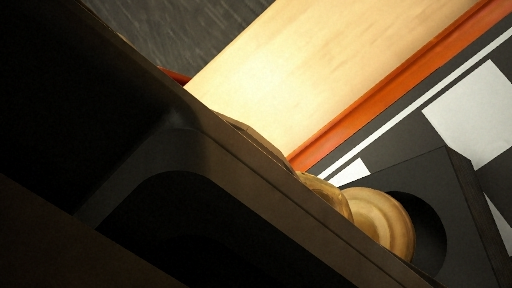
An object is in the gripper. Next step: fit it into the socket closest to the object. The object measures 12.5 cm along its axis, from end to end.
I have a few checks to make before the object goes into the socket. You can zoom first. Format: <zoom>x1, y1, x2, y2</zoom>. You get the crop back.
<zoom>280, 58, 510, 288</zoom>
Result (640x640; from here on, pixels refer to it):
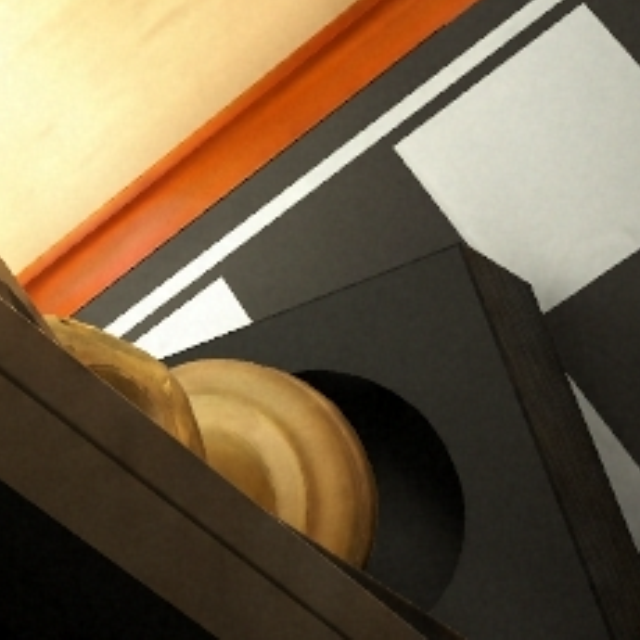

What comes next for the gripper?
Tilt the object's rear end 3 degrees toward the bottom of the picture, pivoting on its leading end. Then push it straight in.
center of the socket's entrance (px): (321, 509)
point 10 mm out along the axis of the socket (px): (297, 508)
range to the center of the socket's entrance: 23.3 cm
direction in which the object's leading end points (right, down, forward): [0.53, 0.21, 0.82]
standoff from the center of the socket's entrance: 33 mm
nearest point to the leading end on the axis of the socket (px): (236, 507)
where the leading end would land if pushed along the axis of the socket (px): (322, 509)
